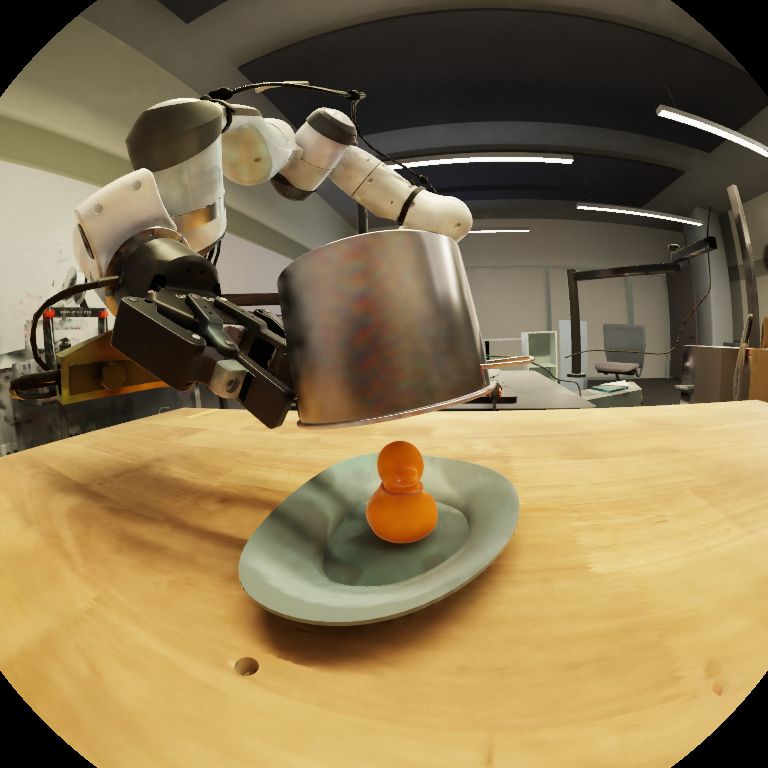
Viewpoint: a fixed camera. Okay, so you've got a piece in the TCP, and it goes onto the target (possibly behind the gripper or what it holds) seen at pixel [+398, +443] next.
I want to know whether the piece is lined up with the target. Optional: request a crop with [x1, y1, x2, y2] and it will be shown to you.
[260, 250, 540, 530]
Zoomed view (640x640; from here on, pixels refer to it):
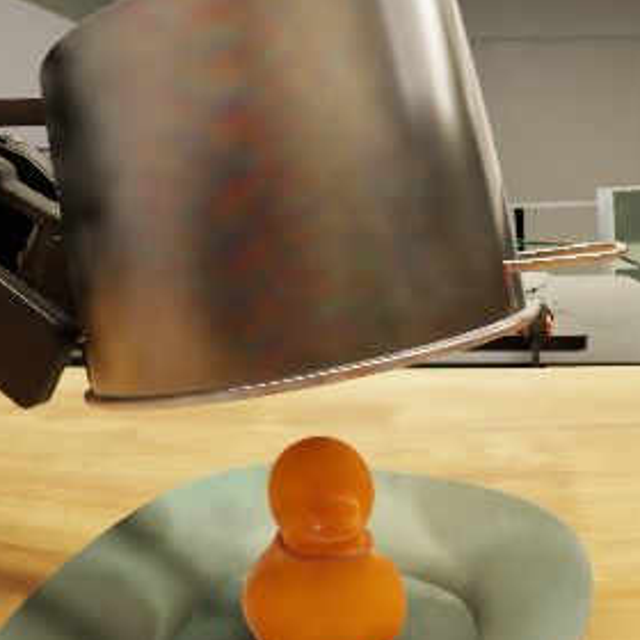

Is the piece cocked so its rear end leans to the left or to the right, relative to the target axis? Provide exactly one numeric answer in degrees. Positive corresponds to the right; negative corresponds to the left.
-9

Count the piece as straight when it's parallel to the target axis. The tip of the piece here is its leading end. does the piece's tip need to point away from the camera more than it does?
yes

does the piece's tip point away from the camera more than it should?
no

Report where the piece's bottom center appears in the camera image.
(311, 353)

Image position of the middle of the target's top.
(317, 443)

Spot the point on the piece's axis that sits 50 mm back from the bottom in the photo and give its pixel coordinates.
(263, 121)

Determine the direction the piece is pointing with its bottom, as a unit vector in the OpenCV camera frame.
[0.20, 0.98, 0.04]

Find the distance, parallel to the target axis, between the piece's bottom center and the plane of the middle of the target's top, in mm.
19.9 mm

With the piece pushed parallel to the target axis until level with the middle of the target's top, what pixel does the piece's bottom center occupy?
(315, 443)

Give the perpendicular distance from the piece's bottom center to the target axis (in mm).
0.5 mm
